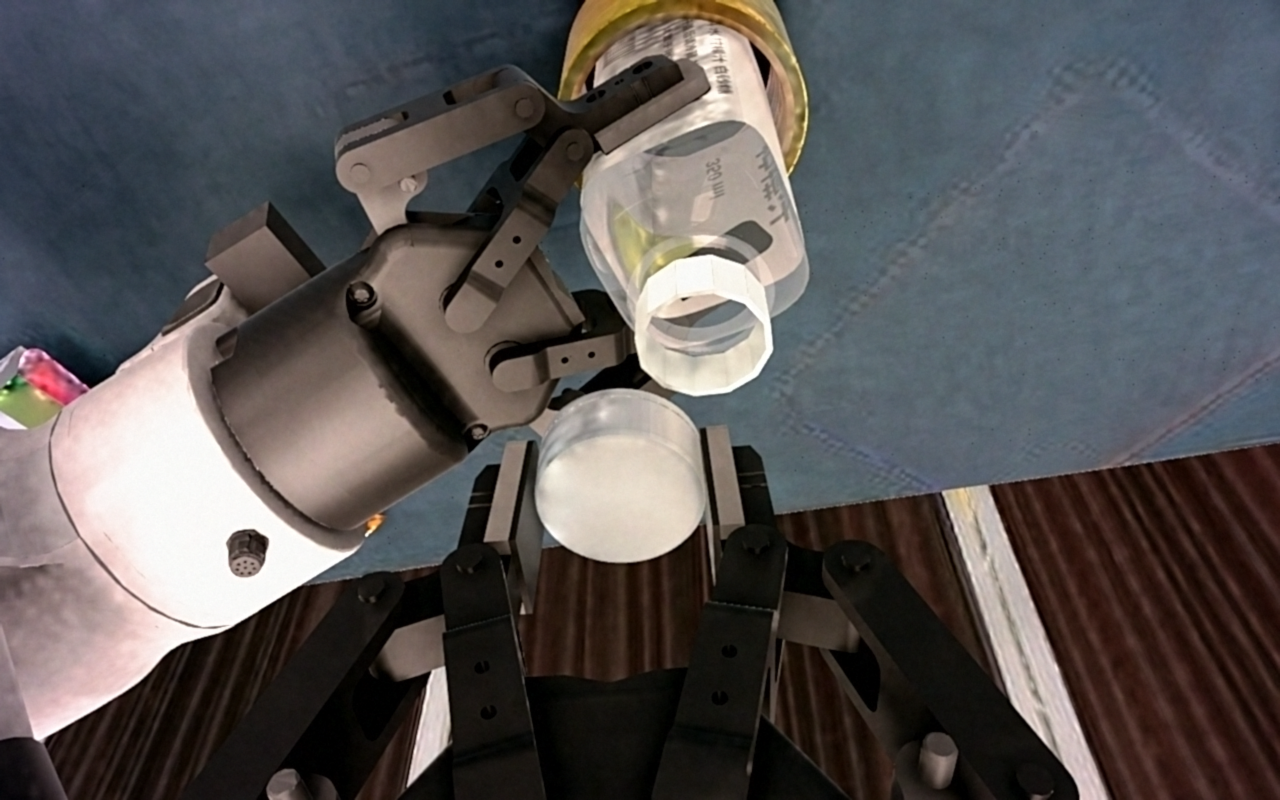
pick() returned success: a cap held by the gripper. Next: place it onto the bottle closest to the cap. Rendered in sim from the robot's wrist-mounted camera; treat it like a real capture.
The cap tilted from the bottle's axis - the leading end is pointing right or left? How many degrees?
left, 0.6°
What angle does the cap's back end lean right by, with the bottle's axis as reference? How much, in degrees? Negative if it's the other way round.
0.6
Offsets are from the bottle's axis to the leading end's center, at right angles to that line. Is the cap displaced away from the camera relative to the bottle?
Yes
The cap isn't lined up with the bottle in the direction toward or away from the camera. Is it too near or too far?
Too far
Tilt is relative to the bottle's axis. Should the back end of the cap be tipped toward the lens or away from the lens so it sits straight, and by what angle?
Away from the lens, 9.3°
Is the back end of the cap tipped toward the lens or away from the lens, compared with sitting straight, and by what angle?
Toward the lens, 9.3°
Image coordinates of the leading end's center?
(621, 455)
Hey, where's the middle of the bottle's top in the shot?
(703, 345)
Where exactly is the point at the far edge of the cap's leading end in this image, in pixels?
(625, 516)
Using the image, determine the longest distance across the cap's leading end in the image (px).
162 px
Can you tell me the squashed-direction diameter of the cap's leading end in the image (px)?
128 px
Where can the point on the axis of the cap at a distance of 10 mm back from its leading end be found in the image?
(620, 481)
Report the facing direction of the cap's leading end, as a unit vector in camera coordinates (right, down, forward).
[0.00, -0.55, 0.83]
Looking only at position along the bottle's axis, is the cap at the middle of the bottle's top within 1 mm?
no
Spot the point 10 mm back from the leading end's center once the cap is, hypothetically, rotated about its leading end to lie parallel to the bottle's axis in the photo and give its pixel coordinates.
(620, 486)
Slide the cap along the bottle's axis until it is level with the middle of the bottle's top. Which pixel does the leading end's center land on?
(623, 400)
